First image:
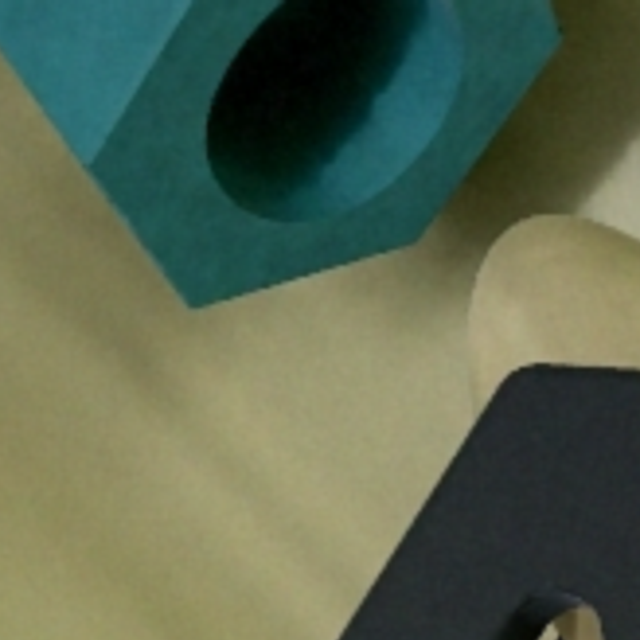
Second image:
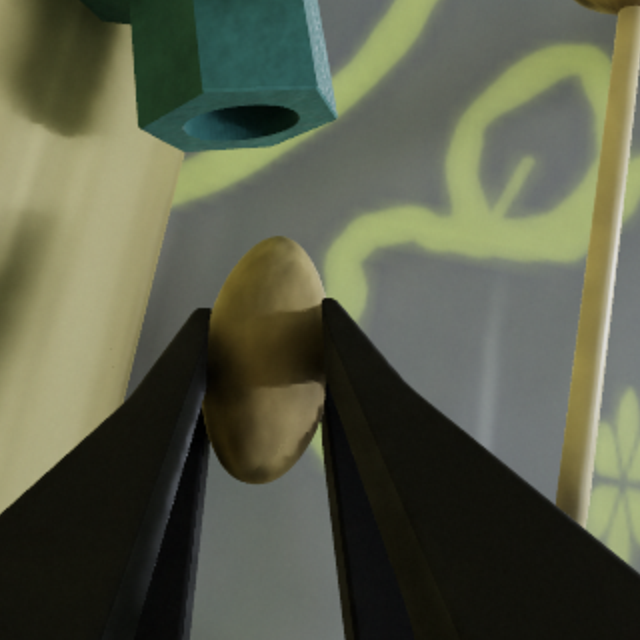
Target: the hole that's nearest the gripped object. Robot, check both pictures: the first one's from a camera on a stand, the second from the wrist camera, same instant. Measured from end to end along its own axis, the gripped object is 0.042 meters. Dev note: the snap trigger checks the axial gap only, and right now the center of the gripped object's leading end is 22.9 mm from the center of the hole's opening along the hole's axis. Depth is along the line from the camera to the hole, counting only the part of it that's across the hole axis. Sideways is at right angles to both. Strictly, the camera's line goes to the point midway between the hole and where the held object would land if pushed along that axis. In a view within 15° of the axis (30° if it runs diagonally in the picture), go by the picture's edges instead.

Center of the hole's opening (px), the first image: (335, 100)
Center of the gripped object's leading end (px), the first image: (518, 227)
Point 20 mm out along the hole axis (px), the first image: (476, 275)
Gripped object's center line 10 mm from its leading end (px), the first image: (586, 353)
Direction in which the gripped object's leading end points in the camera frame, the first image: [-0.44, -0.88, 0.20]
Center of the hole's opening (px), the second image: (242, 124)
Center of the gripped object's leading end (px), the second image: (281, 237)
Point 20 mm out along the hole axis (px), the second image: (254, 222)
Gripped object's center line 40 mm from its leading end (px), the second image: (255, 468)
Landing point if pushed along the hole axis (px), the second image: (266, 128)
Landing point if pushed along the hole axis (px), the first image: (350, 23)
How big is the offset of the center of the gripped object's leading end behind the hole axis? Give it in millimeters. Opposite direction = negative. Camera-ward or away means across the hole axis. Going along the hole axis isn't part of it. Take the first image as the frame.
-5.4
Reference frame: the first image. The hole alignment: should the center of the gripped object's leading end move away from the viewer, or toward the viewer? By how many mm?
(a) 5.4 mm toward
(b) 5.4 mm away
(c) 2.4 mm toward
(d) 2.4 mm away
b
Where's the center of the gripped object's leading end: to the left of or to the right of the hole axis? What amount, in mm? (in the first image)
Right, 4.3 mm
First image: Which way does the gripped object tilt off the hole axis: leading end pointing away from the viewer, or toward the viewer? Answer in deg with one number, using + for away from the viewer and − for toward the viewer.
-16
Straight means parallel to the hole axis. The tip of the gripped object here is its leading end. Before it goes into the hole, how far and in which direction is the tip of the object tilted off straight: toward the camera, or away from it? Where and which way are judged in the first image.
16° toward the camera
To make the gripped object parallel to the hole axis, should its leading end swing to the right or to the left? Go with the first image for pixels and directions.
Left
